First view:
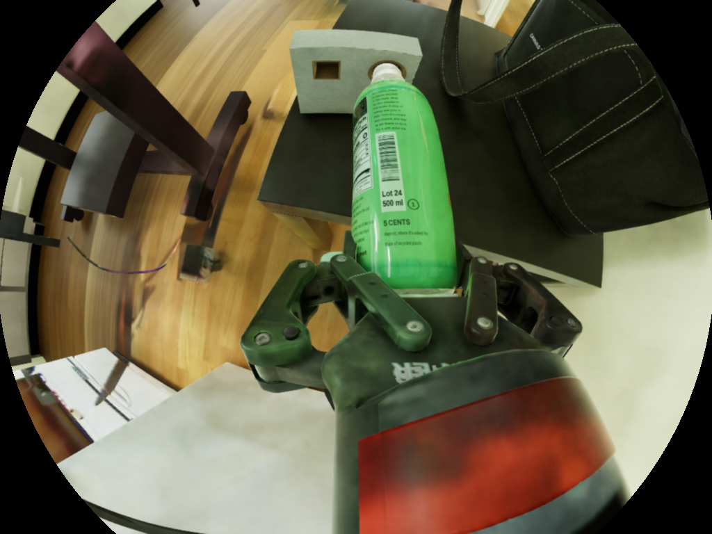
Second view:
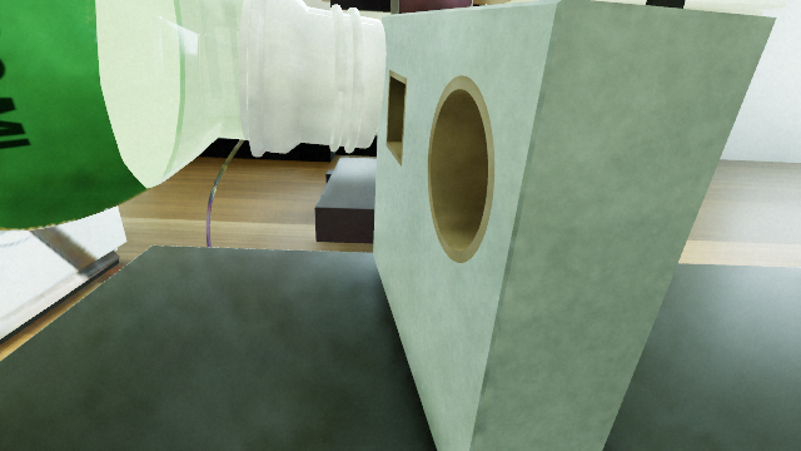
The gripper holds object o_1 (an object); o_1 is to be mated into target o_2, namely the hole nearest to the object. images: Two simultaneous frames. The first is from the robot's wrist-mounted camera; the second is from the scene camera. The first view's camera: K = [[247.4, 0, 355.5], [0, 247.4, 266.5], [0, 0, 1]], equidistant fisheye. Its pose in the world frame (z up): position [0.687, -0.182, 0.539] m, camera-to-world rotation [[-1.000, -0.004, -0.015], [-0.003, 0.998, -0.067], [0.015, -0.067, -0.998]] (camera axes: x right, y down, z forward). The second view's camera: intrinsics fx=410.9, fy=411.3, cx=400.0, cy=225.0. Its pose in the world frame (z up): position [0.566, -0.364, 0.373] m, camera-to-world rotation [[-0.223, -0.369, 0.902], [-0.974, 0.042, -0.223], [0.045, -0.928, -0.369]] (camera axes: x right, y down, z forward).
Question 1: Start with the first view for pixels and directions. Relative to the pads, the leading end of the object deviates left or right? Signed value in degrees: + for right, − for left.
-1
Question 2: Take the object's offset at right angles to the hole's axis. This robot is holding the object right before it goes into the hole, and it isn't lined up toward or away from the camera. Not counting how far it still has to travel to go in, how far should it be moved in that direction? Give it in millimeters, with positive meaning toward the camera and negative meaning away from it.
-17.7 mm
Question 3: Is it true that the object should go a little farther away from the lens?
Yes
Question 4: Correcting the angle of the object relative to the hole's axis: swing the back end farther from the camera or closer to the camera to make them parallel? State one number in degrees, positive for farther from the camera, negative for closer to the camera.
5
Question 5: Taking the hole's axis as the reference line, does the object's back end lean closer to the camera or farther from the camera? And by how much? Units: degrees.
closer, 5 degrees
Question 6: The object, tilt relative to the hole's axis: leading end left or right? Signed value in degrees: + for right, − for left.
-1
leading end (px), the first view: (386, 72)
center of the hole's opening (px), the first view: (387, 73)
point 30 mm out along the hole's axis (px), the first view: (389, 92)
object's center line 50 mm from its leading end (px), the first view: (390, 105)
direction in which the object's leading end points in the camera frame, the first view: [0.00, -0.99, 0.16]
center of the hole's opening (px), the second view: (453, 172)
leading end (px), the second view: (372, 87)
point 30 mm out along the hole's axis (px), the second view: (318, 173)
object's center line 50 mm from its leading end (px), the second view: (93, 50)
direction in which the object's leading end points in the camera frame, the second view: [0.96, 0.04, 0.26]
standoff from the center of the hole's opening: 18.2 mm
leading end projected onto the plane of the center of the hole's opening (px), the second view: (455, 89)
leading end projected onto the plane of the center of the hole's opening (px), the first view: (385, 62)
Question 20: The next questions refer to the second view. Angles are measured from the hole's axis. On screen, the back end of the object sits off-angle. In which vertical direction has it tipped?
Up
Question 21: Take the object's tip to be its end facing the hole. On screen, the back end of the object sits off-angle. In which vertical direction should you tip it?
Down
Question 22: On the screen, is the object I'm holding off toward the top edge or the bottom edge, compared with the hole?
top
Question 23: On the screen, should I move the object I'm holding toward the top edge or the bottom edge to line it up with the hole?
bottom
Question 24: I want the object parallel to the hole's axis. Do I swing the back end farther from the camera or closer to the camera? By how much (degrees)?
farther, 1 degree
